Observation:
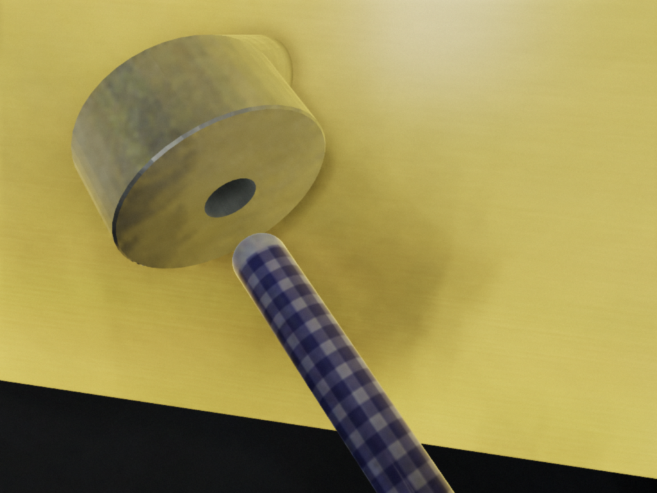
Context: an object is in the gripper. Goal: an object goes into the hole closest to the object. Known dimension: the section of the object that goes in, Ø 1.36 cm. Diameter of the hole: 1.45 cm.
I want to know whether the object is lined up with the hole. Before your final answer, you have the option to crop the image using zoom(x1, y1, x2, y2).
zoom(100, 130, 380, 410)
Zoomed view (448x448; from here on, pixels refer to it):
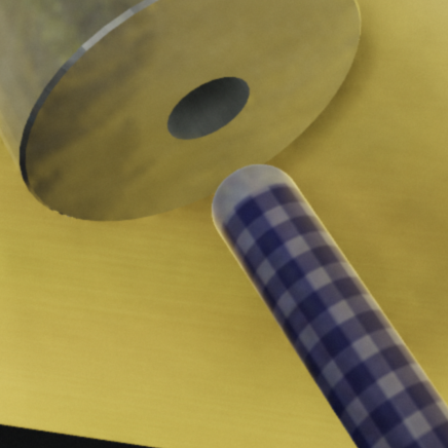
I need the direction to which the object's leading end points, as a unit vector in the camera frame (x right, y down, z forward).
[-0.53, -0.70, 0.48]
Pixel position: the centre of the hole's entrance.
(209, 109)
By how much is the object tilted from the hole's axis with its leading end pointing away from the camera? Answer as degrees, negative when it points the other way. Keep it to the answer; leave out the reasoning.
9.5
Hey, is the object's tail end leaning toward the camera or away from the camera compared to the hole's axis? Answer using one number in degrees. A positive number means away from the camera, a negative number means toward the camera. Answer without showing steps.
-9.5
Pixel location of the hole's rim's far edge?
(221, 128)
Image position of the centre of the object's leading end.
(238, 179)
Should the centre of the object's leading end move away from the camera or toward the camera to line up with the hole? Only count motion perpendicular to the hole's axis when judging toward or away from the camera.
toward
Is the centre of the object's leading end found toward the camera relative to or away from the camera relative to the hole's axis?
away
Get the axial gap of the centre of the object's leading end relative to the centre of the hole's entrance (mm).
12 mm
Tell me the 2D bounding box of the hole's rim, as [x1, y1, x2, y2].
[167, 76, 249, 139]
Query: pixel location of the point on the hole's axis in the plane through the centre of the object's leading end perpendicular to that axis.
(247, 167)
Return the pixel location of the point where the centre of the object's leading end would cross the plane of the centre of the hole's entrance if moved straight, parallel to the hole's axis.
(201, 121)
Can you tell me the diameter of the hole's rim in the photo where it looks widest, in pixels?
92 px
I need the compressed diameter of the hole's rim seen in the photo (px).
47 px
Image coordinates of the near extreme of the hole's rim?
(196, 87)
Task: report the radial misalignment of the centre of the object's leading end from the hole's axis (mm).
3 mm
